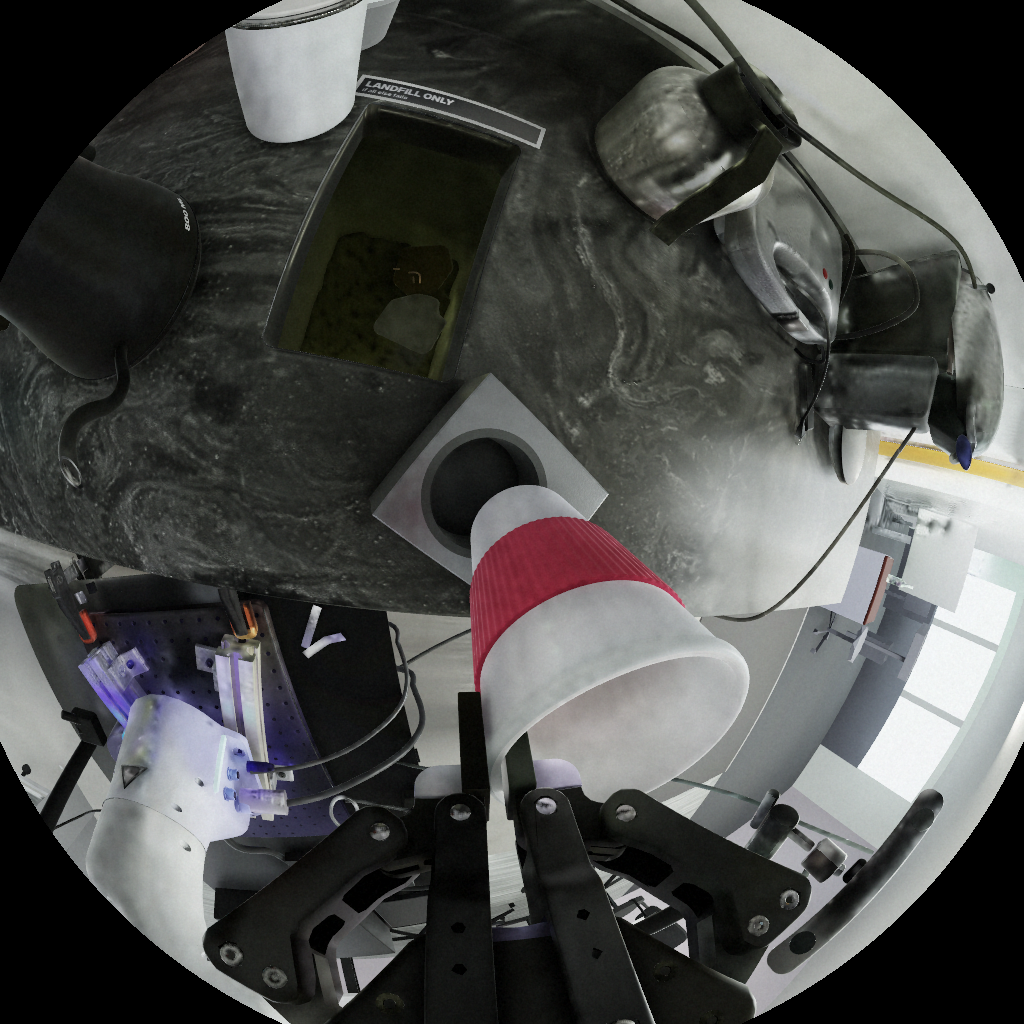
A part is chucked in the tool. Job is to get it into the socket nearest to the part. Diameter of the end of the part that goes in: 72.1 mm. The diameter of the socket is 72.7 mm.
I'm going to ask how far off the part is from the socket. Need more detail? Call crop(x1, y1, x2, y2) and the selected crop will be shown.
crop(350, 260, 850, 760)
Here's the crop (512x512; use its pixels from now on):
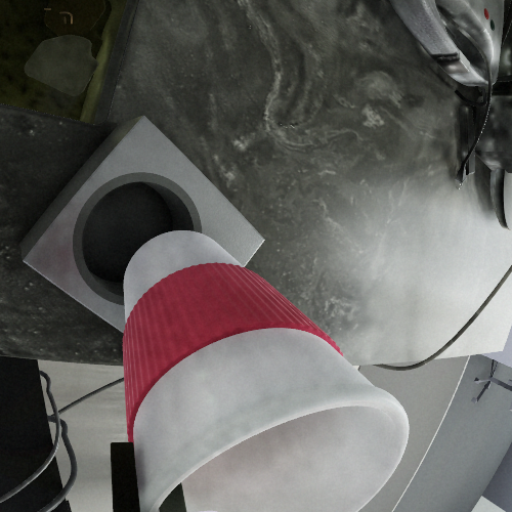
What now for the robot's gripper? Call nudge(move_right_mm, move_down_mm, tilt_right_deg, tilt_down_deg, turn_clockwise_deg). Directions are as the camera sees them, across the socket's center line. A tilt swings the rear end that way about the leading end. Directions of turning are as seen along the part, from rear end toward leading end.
nudge(-20.2, -25.0, 11, -8, 0)
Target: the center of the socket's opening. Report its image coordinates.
(140, 241)
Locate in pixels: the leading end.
(178, 281)
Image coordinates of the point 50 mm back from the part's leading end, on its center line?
(198, 323)
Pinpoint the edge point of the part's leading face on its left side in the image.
(123, 283)
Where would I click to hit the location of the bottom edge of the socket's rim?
(141, 297)
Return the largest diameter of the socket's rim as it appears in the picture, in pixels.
118 px
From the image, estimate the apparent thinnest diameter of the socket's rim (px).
109 px
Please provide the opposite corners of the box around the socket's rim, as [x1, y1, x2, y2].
[82, 182, 194, 297]
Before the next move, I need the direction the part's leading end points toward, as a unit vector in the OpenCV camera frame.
[-0.18, -0.37, 0.91]
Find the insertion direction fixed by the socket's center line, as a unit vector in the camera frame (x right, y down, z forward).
[-0.37, -0.22, 0.90]
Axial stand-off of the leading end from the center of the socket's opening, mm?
11.3 mm
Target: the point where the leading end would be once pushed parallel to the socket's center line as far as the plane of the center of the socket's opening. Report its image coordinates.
(171, 277)
